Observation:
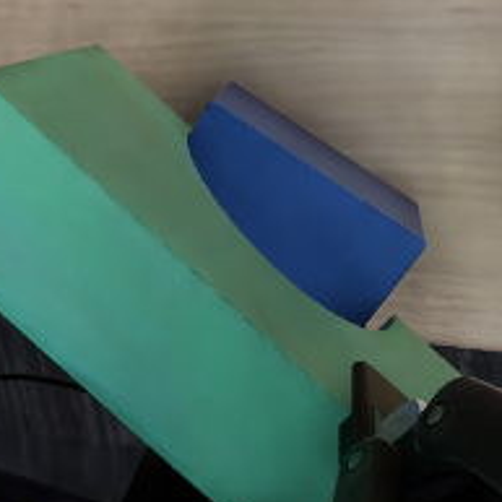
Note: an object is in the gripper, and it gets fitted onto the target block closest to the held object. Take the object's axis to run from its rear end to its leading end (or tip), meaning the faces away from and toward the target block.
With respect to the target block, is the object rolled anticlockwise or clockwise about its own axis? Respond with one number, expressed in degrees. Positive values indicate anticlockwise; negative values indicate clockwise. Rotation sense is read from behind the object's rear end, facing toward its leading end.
-9

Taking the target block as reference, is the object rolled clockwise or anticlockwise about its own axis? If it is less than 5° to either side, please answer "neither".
Clockwise

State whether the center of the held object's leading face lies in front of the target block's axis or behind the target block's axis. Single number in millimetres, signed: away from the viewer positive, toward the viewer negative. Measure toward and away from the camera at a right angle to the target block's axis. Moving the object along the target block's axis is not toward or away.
-4.1

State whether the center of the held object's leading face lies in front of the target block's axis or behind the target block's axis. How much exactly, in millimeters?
4.1 mm in front

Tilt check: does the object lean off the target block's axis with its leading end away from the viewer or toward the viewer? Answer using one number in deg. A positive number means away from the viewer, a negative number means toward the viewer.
+1

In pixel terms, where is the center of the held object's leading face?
[251, 262]

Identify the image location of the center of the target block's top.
[250, 271]

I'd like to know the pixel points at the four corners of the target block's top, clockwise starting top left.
[210, 98], [432, 242], [287, 427], [88, 296]

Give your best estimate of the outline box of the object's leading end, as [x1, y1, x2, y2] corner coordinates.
[24, 42, 484, 466]

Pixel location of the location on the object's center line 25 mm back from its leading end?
[238, 294]

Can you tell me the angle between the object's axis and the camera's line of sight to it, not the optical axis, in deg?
22

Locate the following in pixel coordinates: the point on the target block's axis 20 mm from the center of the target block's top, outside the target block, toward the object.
[240, 298]

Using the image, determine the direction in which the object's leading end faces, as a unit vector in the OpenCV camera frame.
[0.18, -0.25, 0.95]

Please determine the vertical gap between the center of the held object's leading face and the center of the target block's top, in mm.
3.2

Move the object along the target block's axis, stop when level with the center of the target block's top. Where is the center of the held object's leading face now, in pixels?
[252, 258]

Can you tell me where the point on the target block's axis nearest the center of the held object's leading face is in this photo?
[249, 275]

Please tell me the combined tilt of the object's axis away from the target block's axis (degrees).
1
